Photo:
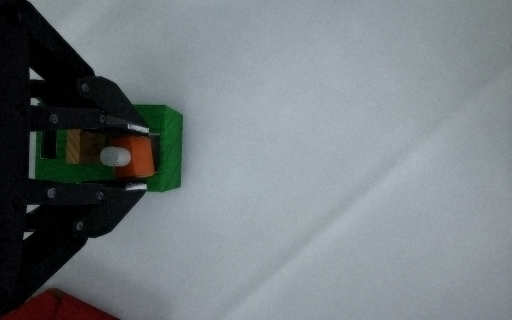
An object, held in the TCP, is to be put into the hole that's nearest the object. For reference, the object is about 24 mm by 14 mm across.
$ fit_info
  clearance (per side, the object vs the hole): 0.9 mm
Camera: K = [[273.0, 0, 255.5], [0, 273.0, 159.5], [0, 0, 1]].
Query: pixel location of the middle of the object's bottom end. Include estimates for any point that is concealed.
(143, 157)

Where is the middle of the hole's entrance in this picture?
(146, 152)

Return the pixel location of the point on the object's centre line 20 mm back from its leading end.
(126, 157)

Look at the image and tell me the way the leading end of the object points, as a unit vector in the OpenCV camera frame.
[0.06, 0.01, 1.00]

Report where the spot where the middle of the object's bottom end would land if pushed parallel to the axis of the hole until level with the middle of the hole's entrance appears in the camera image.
(146, 158)

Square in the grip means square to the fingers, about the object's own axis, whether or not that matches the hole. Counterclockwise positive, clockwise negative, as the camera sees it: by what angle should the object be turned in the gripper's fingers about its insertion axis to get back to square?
-10°

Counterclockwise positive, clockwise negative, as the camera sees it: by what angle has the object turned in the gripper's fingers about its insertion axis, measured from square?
10°

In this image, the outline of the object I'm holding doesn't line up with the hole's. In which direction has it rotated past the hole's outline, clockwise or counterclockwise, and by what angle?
Counterclockwise, 10°.

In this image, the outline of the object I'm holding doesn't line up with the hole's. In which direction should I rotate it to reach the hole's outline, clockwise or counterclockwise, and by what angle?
Clockwise, 10°.

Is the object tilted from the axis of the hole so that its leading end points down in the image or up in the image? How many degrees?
0°
